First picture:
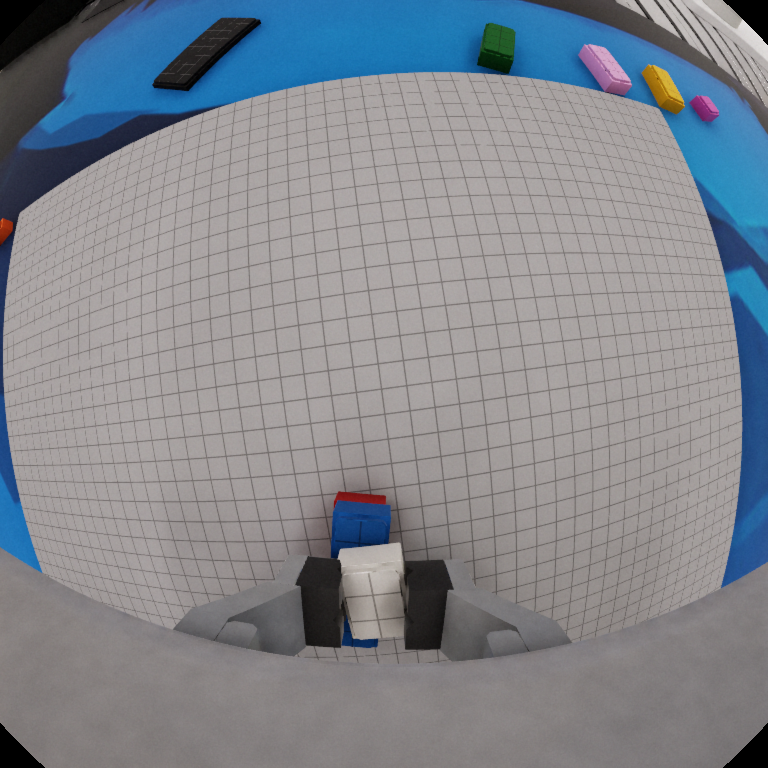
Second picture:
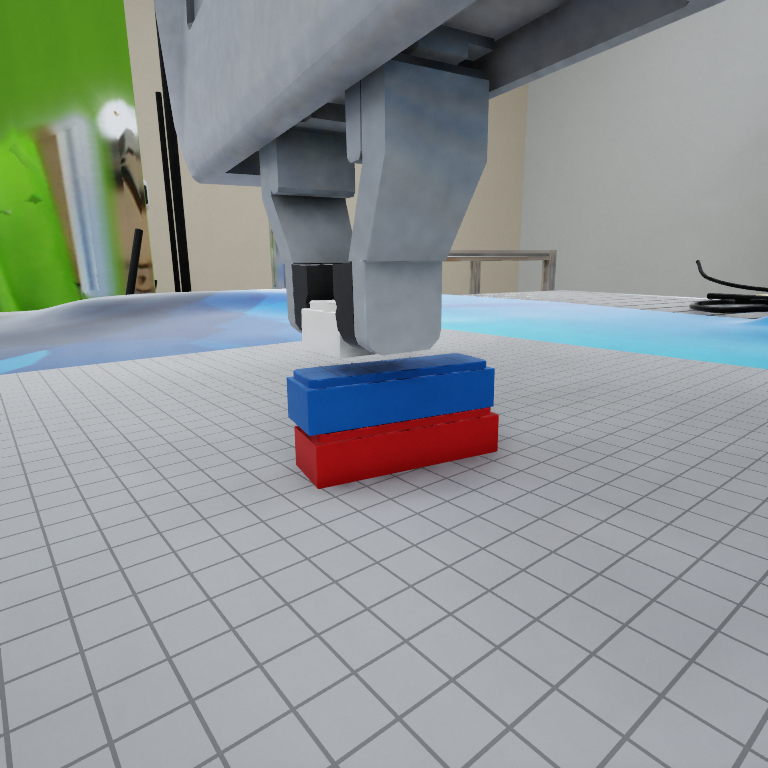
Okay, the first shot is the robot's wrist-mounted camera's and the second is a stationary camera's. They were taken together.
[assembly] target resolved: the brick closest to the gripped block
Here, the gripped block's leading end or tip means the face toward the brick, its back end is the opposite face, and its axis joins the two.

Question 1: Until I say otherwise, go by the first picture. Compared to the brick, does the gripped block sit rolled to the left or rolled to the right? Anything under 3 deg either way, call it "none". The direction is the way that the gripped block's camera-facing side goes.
left
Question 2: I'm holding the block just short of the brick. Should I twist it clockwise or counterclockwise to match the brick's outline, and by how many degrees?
Clockwise, 13 degrees.
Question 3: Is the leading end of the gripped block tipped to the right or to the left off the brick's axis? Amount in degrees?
0 deg
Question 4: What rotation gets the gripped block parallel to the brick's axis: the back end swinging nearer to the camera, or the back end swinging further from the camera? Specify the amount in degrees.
nearer, 1 deg
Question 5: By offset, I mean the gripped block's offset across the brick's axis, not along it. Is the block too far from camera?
No
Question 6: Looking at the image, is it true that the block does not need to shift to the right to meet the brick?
Yes
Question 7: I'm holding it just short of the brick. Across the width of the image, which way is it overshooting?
To the right.
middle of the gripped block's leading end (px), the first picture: (376, 583)
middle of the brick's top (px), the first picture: (355, 591)
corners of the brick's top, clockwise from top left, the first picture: (334, 517), (387, 522), (374, 649), (329, 645)
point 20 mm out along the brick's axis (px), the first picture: (349, 634)
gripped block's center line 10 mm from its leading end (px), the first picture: (375, 604)
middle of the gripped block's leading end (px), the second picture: (362, 349)
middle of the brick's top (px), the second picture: (393, 364)
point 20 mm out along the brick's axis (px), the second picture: (393, 277)
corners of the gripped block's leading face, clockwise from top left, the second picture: (301, 349), (379, 341), (421, 349), (339, 358)
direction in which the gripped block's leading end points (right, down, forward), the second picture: [-0.01, 0.98, 0.21]
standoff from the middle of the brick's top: 3 mm
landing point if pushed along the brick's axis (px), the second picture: (362, 362)
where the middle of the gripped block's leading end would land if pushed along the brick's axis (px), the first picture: (376, 577)
